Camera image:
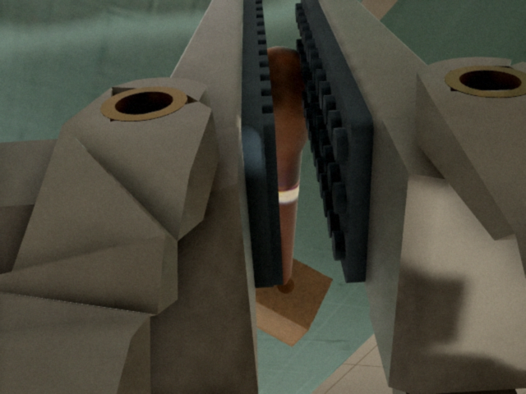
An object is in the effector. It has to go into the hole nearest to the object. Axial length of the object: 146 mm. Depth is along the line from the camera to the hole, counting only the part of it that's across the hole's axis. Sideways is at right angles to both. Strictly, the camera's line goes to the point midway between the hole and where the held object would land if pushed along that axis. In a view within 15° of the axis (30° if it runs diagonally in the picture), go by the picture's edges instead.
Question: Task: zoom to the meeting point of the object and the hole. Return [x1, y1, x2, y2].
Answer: [210, 240, 310, 340]
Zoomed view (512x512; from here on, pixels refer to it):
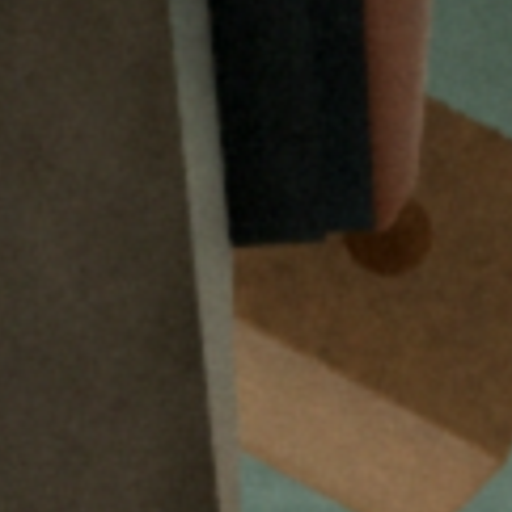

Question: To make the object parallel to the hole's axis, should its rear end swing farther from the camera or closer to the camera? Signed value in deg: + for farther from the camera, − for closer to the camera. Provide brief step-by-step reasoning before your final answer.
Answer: Leading end at (373, 210)
30 mm back along its center line: (371, 104)
If it were straight, that would be at (431, 99)
The difference has a component of 31.5 px closer to the camera
At about 13.48 px/mm, that's 31.5 / 13.48 = 2.3 mm
Its rear end leans asin(2.3 / 30) = 4° that way, so its leading end points farther from the camera
=> 4

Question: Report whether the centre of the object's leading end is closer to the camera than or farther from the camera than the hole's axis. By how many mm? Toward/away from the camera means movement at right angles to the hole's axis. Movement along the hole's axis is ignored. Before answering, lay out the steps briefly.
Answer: Leading end at (373, 210), hole at (387, 232)
Gap along the axis ≈ 16.3 mm
Pushed straight in, it lands at (347, 260)
Its miss has a component of 43.4 px closer to the camera
Scale that way ≈ 11.31 px/mm
Offset = 43.4 / 11.31 = 3.8 mm
=> 3.8 mm closer

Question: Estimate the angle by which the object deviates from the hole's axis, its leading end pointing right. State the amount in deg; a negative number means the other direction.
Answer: 7
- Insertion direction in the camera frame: [-0.10, 0.40, 0.91]
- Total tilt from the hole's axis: 8 degrees
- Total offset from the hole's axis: 4.3 mm
